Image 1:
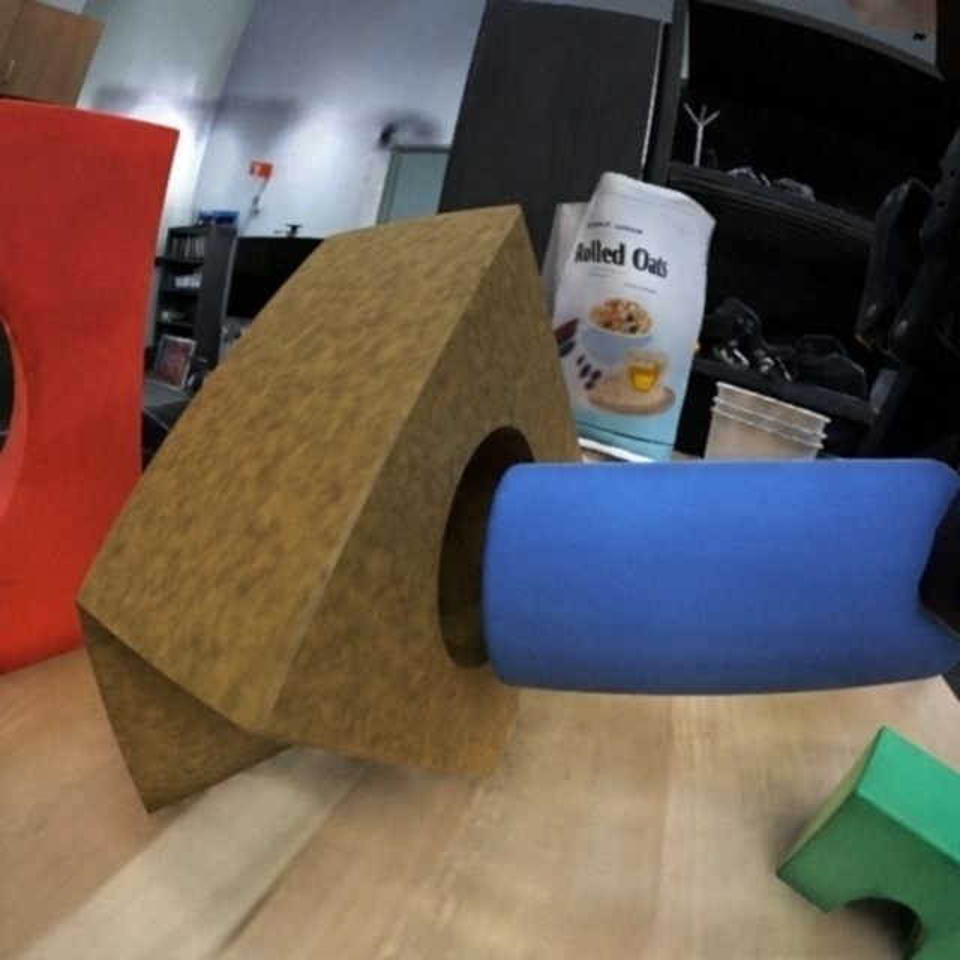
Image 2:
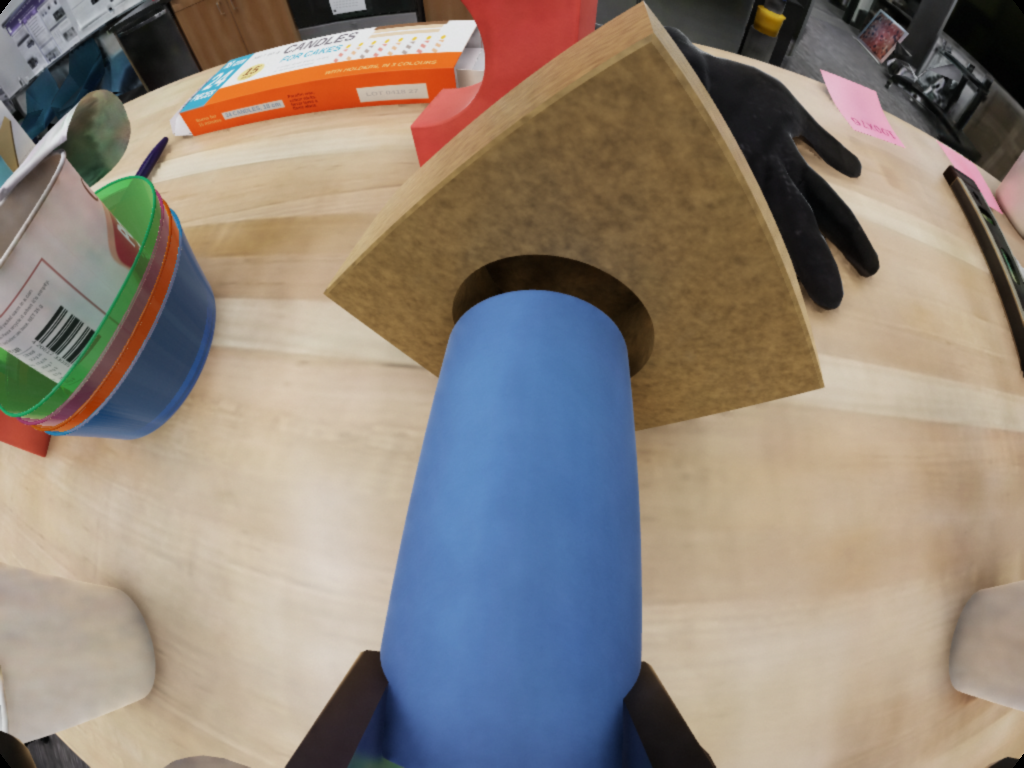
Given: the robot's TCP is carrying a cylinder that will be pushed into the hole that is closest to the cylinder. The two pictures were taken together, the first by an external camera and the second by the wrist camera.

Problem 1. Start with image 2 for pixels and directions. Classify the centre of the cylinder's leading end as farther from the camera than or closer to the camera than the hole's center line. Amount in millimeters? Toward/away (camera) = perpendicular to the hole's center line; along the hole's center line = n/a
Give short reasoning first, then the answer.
Image 2: leading end at (537, 356), hole at (550, 335)
Image 1: leading end at (513, 575), hole at (498, 549)
Let g be the gap along the axis, d the offset away from image 2's camera, and s the offset to the right in image 2
s ≈ -1.8 mm
In image 2 it looks 5.2 mm out along the axis: 0.77 g + 0.63 d + 0.01 s = 5.2
In image 1 it looks 3.9 mm across the axis (down is positive): 0.94 d - 0.33 s = 3.9
Solving: g = 3.9 mm, d = 3.5 mm
=> Farther, 3.5 mm
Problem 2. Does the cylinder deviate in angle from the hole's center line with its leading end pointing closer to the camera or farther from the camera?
Farther
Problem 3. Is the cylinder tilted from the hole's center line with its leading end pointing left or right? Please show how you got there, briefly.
Leading end at (537, 356)
50 mm back along its center line: (517, 598)
If it were straight, that would be at (477, 595)
The difference has a component of 38.2 px right
At about 6.23 px/mm, that's 38.2 / 6.23 = 6.1 mm
Its tail end leans asin(6.1 / 50) = 7° that way, so its leading end points left
=> Left
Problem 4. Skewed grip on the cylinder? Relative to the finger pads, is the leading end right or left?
Right
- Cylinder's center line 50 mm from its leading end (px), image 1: (803, 575)
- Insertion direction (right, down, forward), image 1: [-0.91, -0.11, 0.41]
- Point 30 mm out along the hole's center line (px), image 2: (520, 464)
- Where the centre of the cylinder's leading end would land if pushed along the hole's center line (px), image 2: (540, 343)
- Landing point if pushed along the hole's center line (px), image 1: (493, 571)
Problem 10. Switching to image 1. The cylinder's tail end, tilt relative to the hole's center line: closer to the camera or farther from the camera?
Farther
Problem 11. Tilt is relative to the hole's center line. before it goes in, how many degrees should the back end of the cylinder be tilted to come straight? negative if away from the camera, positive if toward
+5°
